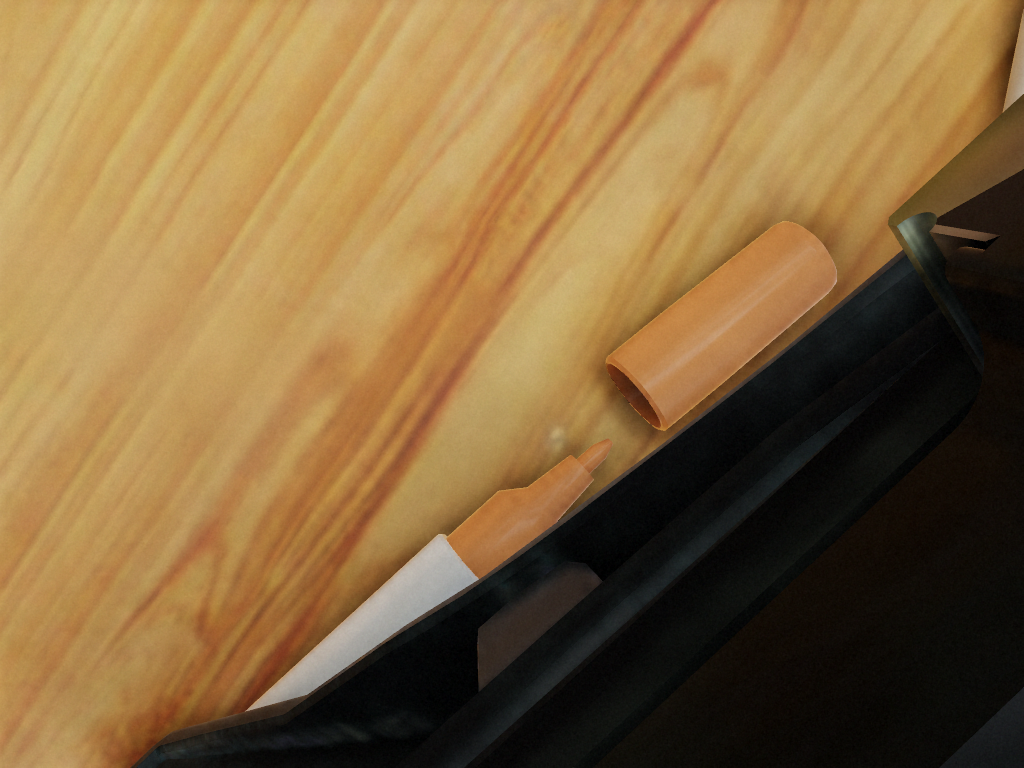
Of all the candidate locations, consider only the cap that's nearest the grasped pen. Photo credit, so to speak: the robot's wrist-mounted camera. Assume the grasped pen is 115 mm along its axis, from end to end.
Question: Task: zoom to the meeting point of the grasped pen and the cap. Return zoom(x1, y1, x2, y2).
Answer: zoom(370, 250, 770, 650)
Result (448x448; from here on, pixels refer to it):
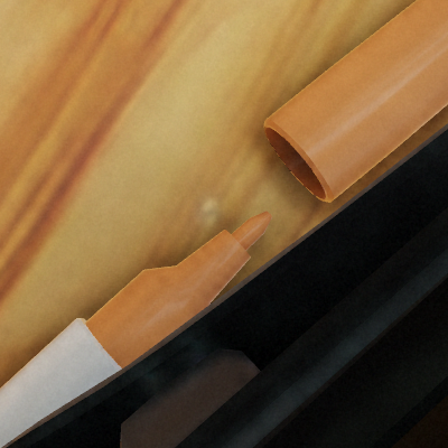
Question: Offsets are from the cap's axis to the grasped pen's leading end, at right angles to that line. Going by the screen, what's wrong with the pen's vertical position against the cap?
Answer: It's low
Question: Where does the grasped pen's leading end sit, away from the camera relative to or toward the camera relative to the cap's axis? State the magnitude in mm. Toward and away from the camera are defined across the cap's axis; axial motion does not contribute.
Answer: 2 mm toward
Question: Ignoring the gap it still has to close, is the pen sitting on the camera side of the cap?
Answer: Yes
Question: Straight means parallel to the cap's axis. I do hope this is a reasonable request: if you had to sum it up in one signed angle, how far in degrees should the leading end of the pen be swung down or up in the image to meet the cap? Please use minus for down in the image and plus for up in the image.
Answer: -3°
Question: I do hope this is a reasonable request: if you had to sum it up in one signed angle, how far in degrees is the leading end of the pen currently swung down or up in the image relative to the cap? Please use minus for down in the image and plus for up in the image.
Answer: +3°
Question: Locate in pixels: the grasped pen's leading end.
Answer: (269, 214)
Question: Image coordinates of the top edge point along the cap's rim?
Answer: (265, 127)
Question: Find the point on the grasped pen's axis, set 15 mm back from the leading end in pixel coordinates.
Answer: (173, 302)
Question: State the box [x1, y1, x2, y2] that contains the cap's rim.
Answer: [265, 127, 325, 199]
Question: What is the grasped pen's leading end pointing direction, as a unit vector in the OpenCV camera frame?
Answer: [0.74, -0.67, 0.07]
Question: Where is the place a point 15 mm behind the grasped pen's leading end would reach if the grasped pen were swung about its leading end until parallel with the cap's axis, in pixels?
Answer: (168, 296)
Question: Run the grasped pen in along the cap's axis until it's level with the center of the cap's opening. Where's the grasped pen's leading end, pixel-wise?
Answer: (312, 178)
